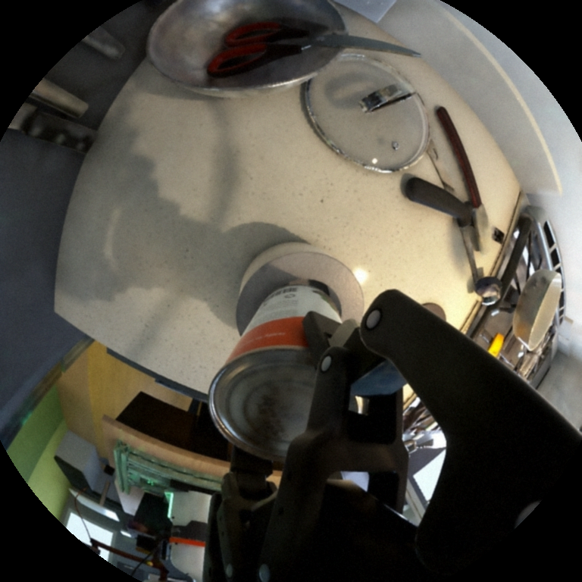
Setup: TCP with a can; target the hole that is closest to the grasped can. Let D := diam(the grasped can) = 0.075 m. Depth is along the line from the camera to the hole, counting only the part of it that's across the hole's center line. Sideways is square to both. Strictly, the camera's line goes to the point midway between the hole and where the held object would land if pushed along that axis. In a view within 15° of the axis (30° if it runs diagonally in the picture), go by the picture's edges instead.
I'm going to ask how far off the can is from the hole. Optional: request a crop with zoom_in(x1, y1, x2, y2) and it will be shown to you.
zoom_in(210, 270, 460, 520)
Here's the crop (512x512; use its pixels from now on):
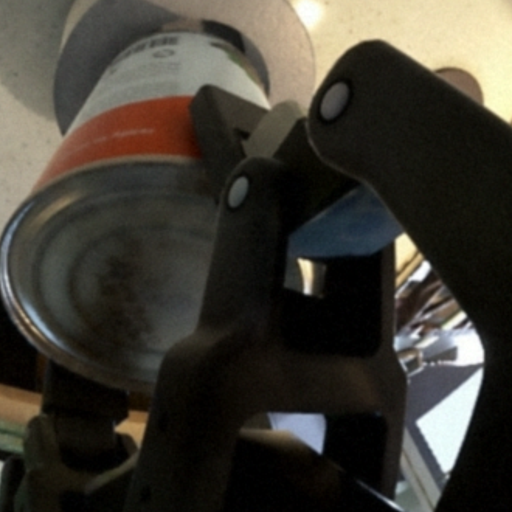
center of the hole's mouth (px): [191, 99]
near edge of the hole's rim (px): [162, 25]
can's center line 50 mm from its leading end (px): [174, 171]
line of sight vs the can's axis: 23°
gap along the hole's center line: 12.5 mm
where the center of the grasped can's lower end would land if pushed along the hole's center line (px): [175, 101]
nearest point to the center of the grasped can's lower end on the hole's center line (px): [196, 111]
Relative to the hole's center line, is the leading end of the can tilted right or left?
right
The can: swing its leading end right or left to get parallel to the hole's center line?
left
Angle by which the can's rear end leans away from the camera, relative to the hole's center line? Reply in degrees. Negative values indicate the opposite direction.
-10
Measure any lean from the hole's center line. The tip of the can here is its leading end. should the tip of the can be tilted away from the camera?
no
